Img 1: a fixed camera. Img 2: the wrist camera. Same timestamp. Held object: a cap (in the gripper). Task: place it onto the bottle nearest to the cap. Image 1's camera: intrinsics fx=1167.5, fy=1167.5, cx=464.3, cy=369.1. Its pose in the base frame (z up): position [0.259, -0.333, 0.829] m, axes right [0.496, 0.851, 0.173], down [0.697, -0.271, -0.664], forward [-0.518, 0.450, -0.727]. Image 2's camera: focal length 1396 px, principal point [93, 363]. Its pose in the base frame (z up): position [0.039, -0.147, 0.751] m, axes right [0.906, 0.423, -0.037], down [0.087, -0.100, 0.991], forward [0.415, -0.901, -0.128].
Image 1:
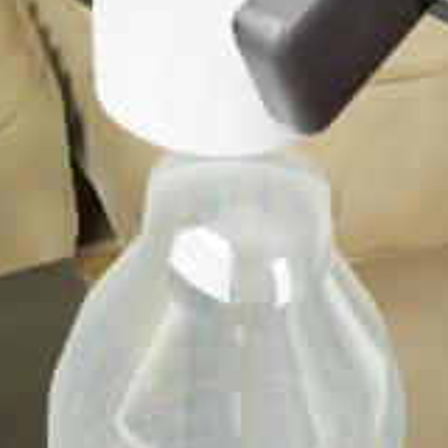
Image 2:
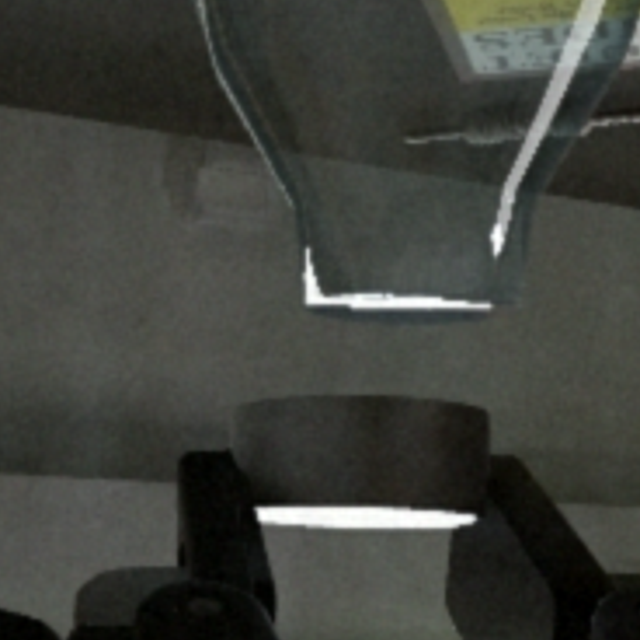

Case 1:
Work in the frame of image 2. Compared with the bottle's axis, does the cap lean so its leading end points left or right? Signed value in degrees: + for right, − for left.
0

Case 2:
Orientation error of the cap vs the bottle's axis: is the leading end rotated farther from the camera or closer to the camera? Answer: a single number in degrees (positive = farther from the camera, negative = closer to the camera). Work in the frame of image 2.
3

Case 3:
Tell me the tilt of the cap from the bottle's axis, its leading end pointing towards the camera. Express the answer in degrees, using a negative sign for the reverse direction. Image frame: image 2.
-3

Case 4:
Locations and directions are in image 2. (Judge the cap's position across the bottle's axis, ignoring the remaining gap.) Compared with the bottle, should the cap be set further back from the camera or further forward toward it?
Further back

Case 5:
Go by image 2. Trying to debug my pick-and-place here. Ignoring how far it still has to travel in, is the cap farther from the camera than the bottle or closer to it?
Closer

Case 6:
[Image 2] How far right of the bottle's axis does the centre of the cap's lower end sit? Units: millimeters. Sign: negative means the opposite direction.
-6.0

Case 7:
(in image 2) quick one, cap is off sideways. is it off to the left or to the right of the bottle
to the left

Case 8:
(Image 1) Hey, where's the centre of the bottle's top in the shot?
[240, 189]

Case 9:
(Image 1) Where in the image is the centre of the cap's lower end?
[211, 89]

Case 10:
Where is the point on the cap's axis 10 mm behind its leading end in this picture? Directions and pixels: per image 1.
[215, 22]

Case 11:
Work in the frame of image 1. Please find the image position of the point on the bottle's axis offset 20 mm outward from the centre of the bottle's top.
[245, 67]

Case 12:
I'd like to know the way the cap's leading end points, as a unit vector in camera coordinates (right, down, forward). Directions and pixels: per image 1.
[-0.20, 0.69, 0.69]

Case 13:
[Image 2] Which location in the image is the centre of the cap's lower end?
[358, 415]

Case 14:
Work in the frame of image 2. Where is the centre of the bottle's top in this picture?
[411, 307]

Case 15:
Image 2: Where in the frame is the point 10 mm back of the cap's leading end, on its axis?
[357, 501]

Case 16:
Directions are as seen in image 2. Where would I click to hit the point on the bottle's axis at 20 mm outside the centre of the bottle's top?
[409, 477]

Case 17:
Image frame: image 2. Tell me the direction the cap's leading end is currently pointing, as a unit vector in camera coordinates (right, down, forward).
[0.04, -0.98, 0.18]

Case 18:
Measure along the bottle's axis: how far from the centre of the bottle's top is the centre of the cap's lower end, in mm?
13.0 mm

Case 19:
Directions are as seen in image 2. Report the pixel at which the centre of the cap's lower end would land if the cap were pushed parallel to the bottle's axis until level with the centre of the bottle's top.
[359, 305]

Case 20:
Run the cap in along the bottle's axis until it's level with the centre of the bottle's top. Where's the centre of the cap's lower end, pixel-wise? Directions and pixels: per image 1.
[210, 166]

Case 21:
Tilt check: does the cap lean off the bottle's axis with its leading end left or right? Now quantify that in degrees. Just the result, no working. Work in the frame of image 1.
left, 2°

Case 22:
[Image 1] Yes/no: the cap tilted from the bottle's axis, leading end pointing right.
no
